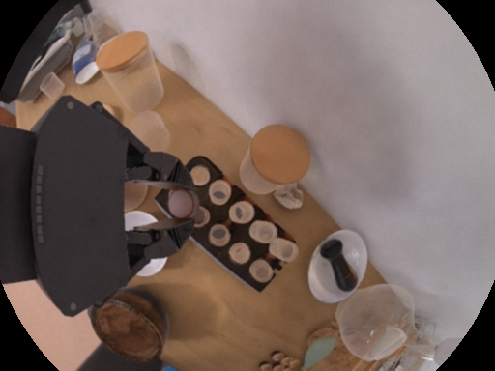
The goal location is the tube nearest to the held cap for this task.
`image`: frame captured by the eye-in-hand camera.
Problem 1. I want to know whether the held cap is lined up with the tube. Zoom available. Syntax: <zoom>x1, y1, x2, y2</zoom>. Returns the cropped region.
<zoom>130, 160, 230, 260</zoom>
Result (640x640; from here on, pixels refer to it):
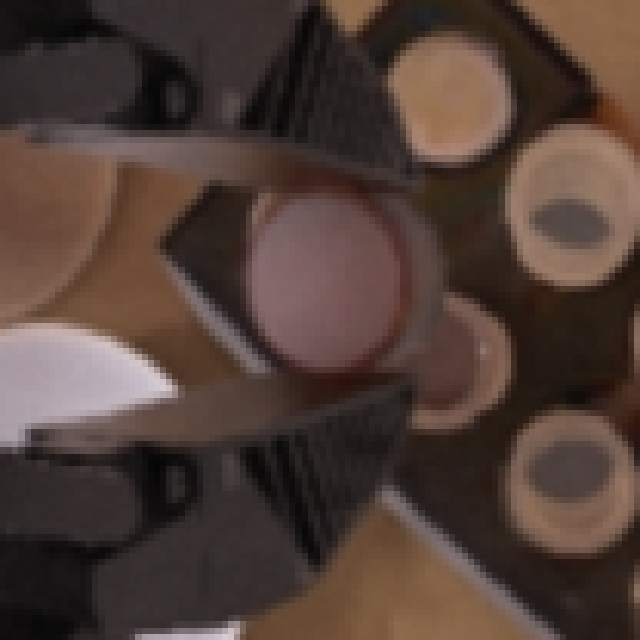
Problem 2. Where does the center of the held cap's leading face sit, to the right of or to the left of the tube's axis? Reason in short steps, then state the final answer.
Leading end at (362, 278), tube at (428, 359)
Gap along the axis ≈ 38.2 mm
Pushed straight on, it lands at (393, 291)
Its miss has a component of 36.5 px to the left
Scale that way ≈ 4.95 px/mm
Offset = 36.5 / 4.95 = 7.4 mm
=> left
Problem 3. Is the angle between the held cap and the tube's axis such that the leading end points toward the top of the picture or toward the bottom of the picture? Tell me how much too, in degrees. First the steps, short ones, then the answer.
Leading end at (362, 278)
10 mm back along its center line: (337, 280)
If it were straight, that would be at (352, 273)
The difference has a component of 6.9 px toward the bottom of the picture
At about 6.37 px/mm, that's 6.9 / 6.37 = 1.1 mm
Its tail end leans asin(1.1 / 10) = 6° that way, so its leading end points toward the top of the picture
=> 6° up
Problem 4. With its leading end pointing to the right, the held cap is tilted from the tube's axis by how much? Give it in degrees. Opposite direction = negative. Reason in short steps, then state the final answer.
Leading end at (362, 278)
10 mm back along its center line: (337, 280)
If it were straight, that would be at (352, 273)
The difference has a component of 15.4 px to the left
At about 6.12 px/mm, that's 15.4 / 6.12 = 2.5 mm
Its tail end leans asin(2.5 / 10) = 14° that way, so its leading end points to the right
=> 14
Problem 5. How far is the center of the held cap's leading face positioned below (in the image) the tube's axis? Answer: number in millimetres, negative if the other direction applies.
-13.1
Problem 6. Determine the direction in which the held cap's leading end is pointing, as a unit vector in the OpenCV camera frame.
[0.08, 0.06, 0.99]
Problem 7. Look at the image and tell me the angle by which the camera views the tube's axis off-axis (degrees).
6
